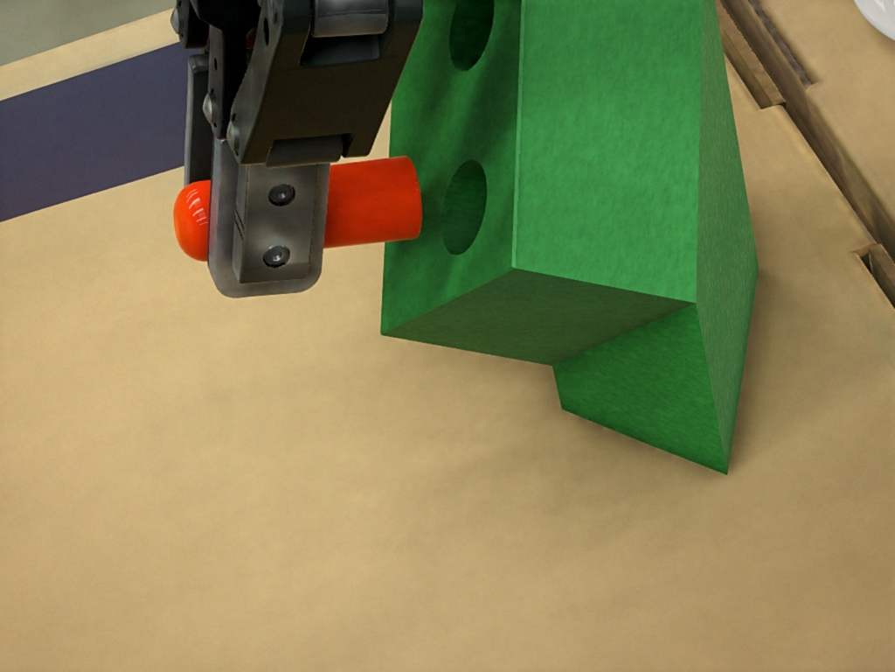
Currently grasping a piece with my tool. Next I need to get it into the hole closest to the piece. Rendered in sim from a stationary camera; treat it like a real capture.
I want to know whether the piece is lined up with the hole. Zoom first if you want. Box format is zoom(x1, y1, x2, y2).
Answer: zoom(20, 0, 530, 510)
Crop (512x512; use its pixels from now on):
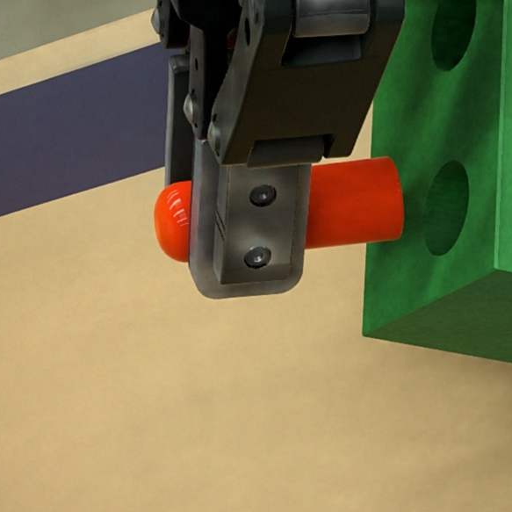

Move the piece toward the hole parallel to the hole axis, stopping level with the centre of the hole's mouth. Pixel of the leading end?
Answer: (429, 204)

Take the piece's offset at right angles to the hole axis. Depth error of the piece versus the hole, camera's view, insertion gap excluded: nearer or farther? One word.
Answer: farther

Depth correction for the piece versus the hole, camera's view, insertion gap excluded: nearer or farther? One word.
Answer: nearer

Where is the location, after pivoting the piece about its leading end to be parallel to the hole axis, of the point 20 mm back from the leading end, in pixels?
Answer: (302, 179)

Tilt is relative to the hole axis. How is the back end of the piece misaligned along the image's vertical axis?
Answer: Tilted down

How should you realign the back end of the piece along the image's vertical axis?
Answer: Tilt it up

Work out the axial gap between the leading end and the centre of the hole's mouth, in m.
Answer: 0.0080

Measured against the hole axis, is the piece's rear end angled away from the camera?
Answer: yes

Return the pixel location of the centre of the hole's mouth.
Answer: (445, 208)

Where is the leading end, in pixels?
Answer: (393, 197)

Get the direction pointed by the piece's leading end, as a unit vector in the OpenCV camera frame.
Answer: [0.96, -0.12, 0.23]

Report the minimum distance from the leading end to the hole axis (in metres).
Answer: 0.0077
